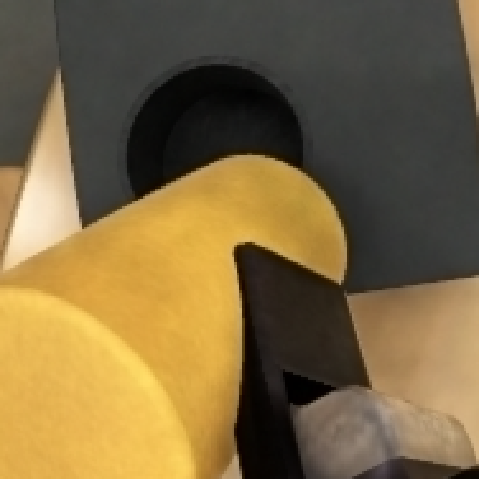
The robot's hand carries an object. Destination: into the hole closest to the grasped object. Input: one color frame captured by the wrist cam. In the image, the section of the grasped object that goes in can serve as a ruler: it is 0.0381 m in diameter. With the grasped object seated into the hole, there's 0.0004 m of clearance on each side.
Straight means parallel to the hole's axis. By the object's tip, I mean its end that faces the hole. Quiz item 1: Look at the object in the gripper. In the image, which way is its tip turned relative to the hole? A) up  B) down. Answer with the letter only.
A

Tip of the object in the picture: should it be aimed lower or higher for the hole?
lower

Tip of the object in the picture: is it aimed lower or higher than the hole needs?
higher

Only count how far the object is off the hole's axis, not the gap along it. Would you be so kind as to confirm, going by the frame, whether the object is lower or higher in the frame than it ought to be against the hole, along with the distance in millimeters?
Lower, 20 mm

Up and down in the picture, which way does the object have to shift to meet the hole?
Up

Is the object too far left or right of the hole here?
right

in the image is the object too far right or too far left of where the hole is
too far right

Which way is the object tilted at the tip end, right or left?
Right

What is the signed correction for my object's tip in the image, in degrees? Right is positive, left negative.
-11°

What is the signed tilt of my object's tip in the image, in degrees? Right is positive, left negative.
11°
